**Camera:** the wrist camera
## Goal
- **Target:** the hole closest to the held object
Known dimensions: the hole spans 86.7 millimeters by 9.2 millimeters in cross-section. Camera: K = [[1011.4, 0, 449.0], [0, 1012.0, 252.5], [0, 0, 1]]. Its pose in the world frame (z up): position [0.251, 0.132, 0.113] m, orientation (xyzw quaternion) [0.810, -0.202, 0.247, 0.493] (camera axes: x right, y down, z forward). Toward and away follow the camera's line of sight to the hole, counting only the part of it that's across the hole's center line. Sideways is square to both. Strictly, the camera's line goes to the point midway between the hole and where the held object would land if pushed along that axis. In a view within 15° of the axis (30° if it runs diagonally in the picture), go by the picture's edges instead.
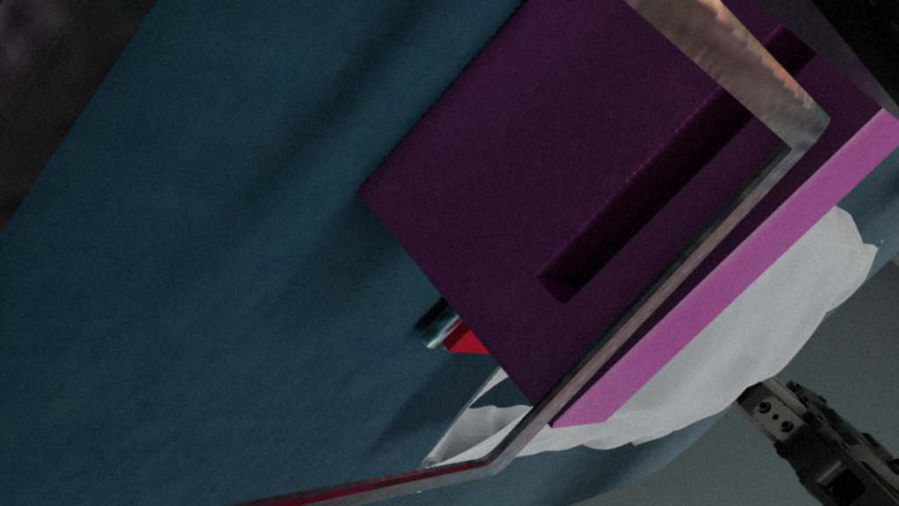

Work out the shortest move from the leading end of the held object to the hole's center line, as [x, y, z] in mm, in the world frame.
[22.8, 12.3, -22.7]

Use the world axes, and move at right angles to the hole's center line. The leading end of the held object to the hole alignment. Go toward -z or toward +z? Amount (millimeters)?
-z, 22.7 mm

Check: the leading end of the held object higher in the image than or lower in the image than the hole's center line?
Lower

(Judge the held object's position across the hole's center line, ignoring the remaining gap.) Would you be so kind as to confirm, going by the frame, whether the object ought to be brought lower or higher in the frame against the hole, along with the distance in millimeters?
Higher, 30.7 mm

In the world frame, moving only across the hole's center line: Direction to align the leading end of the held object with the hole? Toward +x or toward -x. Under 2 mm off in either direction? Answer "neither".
+x

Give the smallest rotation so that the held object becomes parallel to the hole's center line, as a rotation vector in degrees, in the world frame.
[1, 1, -4]

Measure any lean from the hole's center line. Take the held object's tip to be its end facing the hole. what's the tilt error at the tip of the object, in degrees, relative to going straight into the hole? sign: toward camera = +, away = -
+2°

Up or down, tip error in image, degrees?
Up 4°

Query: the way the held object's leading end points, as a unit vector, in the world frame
[0.54, -0.84, 0.02]

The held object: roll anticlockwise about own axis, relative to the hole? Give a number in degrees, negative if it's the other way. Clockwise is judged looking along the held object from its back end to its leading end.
1

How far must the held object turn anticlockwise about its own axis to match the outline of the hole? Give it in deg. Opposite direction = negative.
-1

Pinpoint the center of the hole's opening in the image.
(702, 134)

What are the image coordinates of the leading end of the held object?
(647, 303)

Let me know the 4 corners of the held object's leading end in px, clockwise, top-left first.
(813, 108), (834, 125), (502, 473), (487, 455)

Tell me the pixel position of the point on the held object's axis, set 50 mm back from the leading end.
(507, 291)

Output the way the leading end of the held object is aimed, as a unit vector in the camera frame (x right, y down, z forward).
[0.51, 0.07, 0.85]

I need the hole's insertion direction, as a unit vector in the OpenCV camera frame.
[0.45, 0.11, 0.89]

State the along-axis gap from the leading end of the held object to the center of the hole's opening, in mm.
27.4 mm

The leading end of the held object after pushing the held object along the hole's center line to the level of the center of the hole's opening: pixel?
(687, 312)
